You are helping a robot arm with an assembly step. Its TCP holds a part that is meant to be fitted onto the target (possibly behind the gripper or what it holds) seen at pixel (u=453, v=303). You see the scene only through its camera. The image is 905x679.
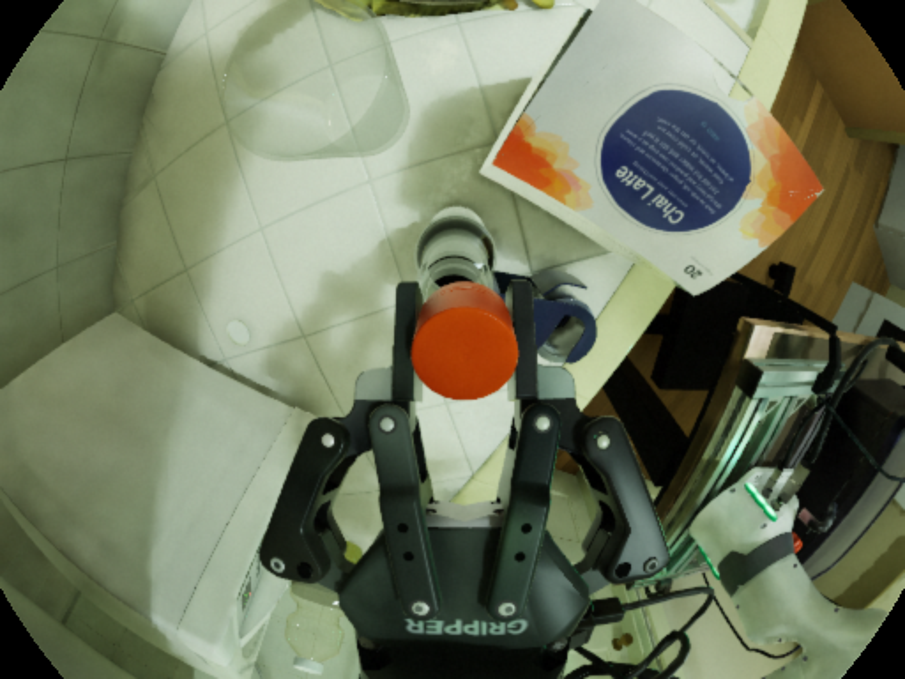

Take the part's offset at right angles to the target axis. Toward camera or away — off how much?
5.4 mm away from the camera.

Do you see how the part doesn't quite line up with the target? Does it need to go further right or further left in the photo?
It needs to go further left.
